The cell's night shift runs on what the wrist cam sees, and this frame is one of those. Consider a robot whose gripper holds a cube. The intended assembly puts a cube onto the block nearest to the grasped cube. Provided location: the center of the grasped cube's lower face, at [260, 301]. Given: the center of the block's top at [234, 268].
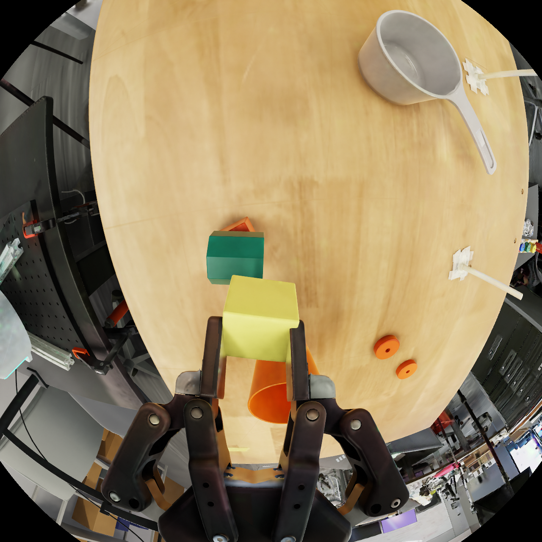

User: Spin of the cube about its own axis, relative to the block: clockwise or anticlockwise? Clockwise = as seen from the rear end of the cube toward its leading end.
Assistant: clockwise
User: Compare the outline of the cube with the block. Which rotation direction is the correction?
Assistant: Counterclockwise
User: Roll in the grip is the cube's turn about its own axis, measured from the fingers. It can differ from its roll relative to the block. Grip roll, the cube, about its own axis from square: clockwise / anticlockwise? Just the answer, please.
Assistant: clockwise
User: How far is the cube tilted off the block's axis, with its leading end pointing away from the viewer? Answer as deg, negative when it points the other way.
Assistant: -2
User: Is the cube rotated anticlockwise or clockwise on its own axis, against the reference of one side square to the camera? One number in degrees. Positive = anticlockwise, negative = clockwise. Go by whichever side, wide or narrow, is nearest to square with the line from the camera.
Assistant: -6
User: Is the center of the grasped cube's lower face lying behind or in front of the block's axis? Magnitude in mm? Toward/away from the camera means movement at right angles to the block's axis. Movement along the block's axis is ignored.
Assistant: 4.9 mm behind
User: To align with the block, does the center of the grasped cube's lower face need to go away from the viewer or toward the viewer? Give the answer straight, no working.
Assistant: toward
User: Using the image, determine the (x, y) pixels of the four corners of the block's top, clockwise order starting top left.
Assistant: [206, 255], [264, 258], [262, 281], [207, 278]
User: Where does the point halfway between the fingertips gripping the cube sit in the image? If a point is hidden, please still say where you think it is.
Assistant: [256, 323]
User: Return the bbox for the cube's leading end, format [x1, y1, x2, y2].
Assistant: [228, 273, 295, 325]
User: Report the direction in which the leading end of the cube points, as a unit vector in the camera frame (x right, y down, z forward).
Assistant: [-0.02, -0.43, 0.90]
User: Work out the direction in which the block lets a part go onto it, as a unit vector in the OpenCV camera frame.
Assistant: [-0.03, -0.40, 0.91]
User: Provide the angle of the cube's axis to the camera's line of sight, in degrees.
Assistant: 33
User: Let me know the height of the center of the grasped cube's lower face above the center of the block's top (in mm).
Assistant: 28.3
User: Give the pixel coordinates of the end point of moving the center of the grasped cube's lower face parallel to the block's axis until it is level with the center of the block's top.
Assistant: [260, 279]
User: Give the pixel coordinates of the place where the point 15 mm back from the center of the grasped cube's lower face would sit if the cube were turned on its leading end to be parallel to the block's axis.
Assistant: [259, 317]
